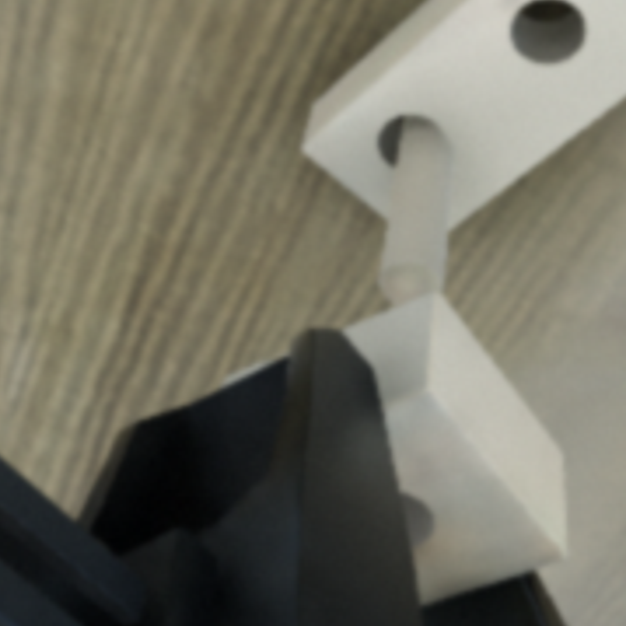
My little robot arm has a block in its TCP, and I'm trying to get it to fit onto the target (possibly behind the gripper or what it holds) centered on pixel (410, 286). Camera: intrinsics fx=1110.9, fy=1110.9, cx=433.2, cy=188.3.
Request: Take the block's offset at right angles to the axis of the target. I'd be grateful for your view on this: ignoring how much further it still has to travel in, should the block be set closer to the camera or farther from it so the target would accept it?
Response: farther
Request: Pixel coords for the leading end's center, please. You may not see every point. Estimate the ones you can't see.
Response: (397, 415)
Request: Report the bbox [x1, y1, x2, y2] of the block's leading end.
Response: [221, 284, 568, 524]
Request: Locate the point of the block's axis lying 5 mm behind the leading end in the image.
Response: (393, 448)
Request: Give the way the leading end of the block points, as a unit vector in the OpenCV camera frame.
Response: [0.06, -0.58, 0.81]
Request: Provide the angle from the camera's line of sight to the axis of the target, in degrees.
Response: 41°
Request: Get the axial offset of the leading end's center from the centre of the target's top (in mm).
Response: 29 mm
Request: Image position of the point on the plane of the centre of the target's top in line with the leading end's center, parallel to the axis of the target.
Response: (415, 260)
